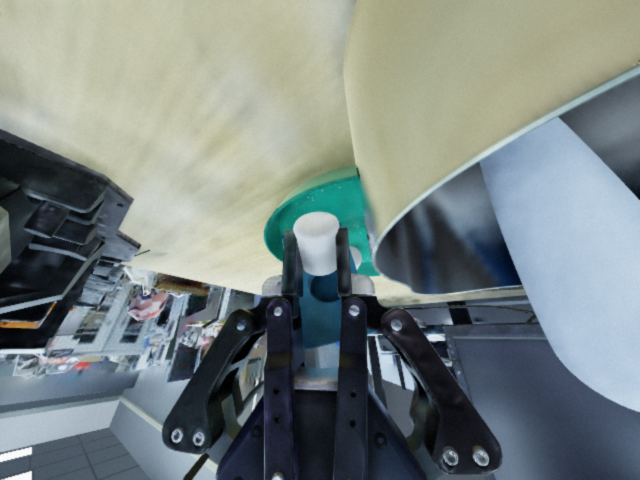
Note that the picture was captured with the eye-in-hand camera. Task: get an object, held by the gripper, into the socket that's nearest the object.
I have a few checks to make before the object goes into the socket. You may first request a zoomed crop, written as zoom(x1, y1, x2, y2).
zoom(250, 180, 380, 310)
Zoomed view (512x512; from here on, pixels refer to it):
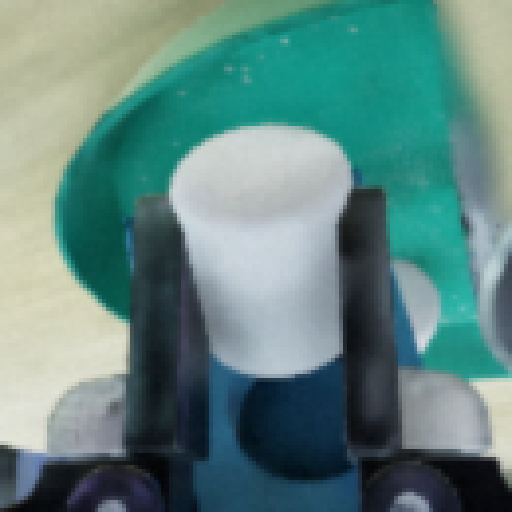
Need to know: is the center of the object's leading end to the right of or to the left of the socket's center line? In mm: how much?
3.0 mm left
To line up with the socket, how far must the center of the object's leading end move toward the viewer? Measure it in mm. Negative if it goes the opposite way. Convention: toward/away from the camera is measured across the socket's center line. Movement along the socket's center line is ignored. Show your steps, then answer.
Leading end at (280, 320), socket at (306, 399)
Gap along the axis ≈ 24.2 mm
Pushed straight in, it lands at (287, 364)
Its miss has a component of 37.4 px away from the viewer
Scale that way ≈ 4.85 px/mm
Offset = 37.4 / 4.85 = 7.7 mm
=> 7.7
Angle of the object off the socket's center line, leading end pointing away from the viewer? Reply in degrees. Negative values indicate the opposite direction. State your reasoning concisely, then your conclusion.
If it were straight, the object would be seen about 22° from end-on
It's seen about 44° from end-on
Its rear end leans 44 - 22 = 22° away from the viewer, so its leading end points toward the viewer
=> -22
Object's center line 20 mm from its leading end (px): (268, 232)
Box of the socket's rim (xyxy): [227, 325, 385, 482]
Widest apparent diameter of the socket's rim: 159 px
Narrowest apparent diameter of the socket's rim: 156 px
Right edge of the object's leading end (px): (358, 310)
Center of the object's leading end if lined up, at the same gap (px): (302, 360)
